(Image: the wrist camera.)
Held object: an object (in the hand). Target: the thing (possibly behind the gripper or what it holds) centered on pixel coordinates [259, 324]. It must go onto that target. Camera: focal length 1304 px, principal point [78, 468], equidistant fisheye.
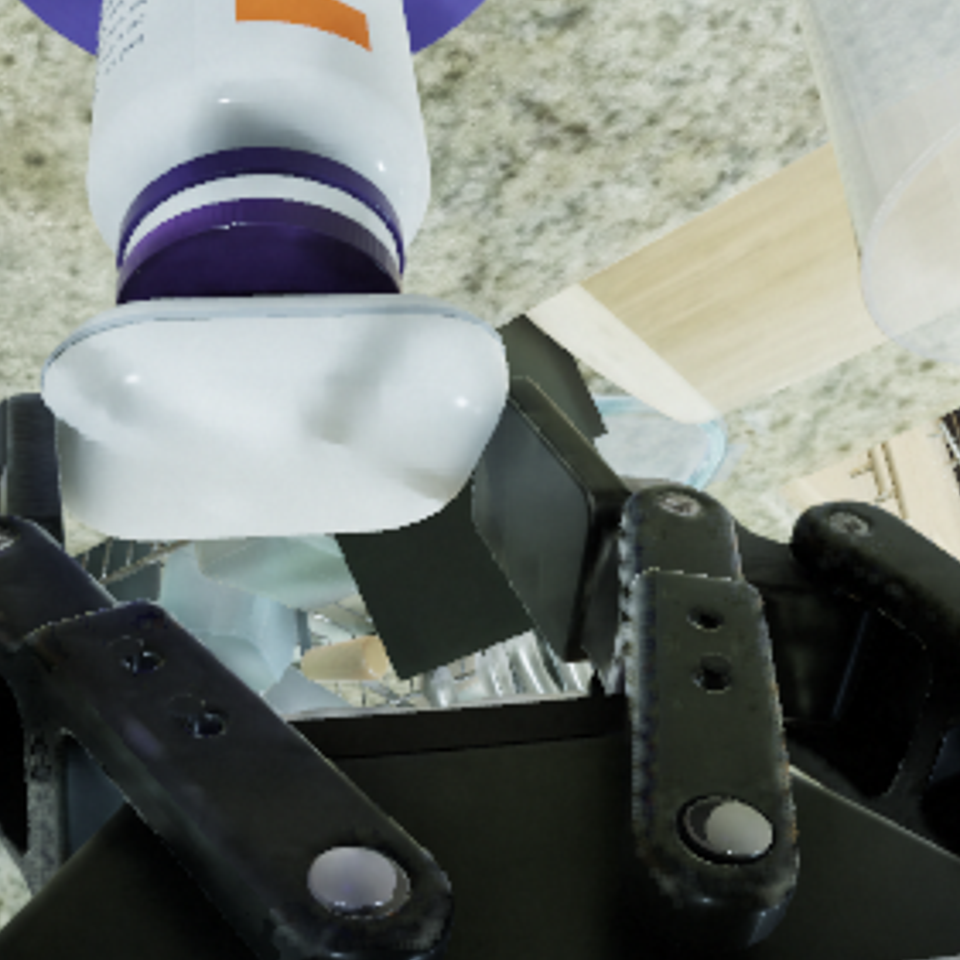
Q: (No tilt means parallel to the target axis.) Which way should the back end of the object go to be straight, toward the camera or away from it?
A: Toward the camera, by 4°.

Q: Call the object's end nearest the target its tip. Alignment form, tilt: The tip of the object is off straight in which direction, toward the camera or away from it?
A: The tip is off straight by 4° toward the camera.

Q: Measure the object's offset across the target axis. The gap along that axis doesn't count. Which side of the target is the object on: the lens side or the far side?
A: the far side

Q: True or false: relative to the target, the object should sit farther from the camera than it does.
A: False
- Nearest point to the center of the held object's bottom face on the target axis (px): [260, 342]
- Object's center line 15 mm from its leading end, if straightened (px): [265, 459]
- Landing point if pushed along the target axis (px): [263, 347]
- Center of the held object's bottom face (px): [264, 365]
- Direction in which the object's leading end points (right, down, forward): [-0.04, -0.88, 0.48]
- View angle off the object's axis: 58 degrees
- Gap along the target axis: 3.0 mm

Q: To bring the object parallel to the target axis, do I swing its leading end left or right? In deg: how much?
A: Right, 5 degrees

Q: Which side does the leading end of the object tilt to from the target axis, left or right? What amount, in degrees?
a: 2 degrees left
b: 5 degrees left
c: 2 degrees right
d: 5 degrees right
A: b
